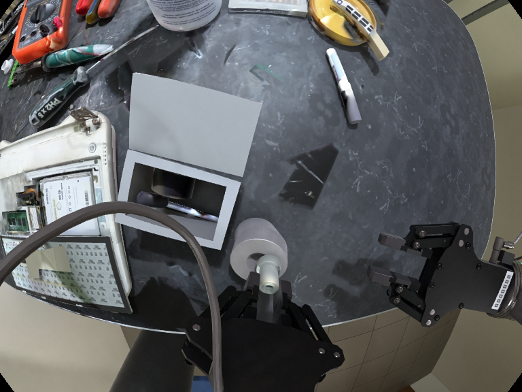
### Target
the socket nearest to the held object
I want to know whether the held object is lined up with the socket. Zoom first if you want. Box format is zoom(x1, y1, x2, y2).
zoom(200, 210, 300, 310)
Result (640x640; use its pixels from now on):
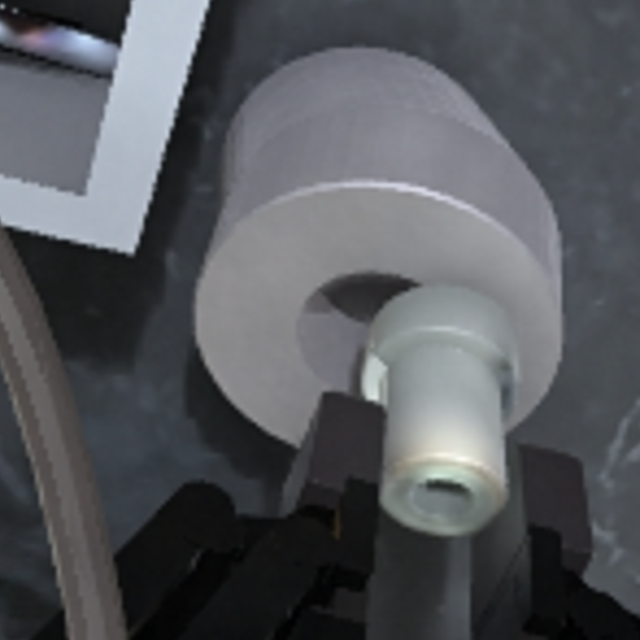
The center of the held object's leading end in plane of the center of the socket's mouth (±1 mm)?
yes
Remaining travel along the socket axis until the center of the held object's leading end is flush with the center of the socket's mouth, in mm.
0.3 mm
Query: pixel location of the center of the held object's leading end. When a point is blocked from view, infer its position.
x=444, y=343
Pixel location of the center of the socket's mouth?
x=375, y=338
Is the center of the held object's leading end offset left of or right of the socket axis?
right
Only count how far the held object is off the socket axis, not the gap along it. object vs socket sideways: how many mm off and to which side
9.1 mm, right
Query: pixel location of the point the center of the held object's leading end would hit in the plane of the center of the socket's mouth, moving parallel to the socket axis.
x=444, y=342
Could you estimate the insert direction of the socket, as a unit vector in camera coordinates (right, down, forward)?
[0.08, -0.37, 0.93]
